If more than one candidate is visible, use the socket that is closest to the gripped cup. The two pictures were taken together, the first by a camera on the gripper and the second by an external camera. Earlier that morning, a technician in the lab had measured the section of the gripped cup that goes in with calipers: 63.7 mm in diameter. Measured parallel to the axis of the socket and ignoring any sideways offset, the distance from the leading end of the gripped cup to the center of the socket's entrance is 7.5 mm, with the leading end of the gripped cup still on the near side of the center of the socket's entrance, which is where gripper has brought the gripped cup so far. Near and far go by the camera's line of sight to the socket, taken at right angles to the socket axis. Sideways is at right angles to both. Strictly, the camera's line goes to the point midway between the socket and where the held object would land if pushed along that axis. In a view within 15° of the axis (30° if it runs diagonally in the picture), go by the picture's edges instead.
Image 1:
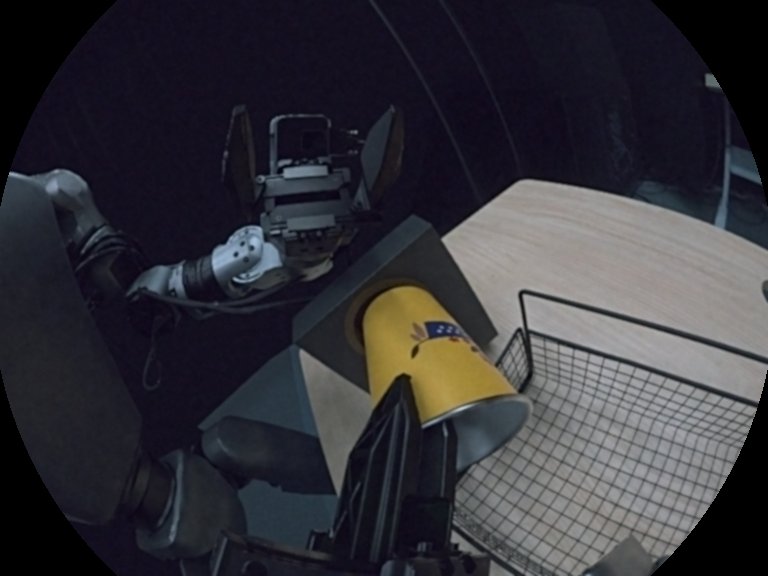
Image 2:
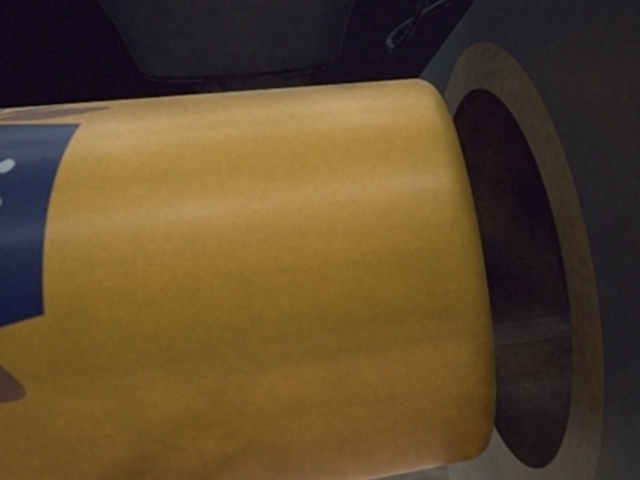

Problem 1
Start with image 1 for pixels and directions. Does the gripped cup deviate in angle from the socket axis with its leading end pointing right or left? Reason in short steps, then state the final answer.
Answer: Leading end at (400, 318)
50 mm back along its center line: (421, 364)
If it were straight, that would be at (426, 359)
The difference has a component of 6.6 px left
At about 1.58 px/mm, that's 6.6 / 1.58 = 4.2 mm
Its back end leans asin(4.2 / 50) = 5° that way, so its leading end points right
Final answer: Right

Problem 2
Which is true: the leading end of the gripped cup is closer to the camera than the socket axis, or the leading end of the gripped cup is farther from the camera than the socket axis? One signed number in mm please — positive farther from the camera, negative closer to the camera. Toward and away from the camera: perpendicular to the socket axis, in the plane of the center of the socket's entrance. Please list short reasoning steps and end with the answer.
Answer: Image 1: leading end at (400, 318), socket at (392, 322)
Image 2: leading end at (454, 262), socket at (487, 273)
Let g be the gap along the axis, d the offset away from image 1's camera, and s the offset to the right in image 1
s ≈ 7.0 mm
In image 1 it looks 0.2 mm out along the axis: 0.62 g + 0.78 d - 0.02 s = 0.2
In image 2 it looks 4.9 mm out along the axis: 0.96 g + 0.1 d - 0.25 s = 4.9
Solving: g = 7.5 mm, d = -5.5 mm
Final answer: -5.5

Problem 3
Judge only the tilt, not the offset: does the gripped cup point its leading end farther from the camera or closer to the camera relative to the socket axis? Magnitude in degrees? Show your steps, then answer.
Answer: Leading end at (400, 318)
50 mm back along its center line: (421, 364)
If it were straight, that would be at (426, 359)
The difference has a component of 1.7 px farther from the camera
At about 1.01 px/mm, that's 1.7 / 1.01 = 1.7 mm
Its back end leans asin(1.7 / 50) = 2° that way, so its leading end points closer to the camera
Final answer: Closer, 2 deg
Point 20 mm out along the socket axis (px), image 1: (400, 336)
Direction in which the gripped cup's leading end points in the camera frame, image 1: [-0.22, -0.51, 0.83]
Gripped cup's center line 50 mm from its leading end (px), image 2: (165, 300)
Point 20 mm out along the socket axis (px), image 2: (376, 287)
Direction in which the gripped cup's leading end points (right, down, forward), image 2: [0.98, -0.14, -0.12]
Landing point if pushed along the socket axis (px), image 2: (499, 256)
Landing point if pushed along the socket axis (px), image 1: (397, 313)
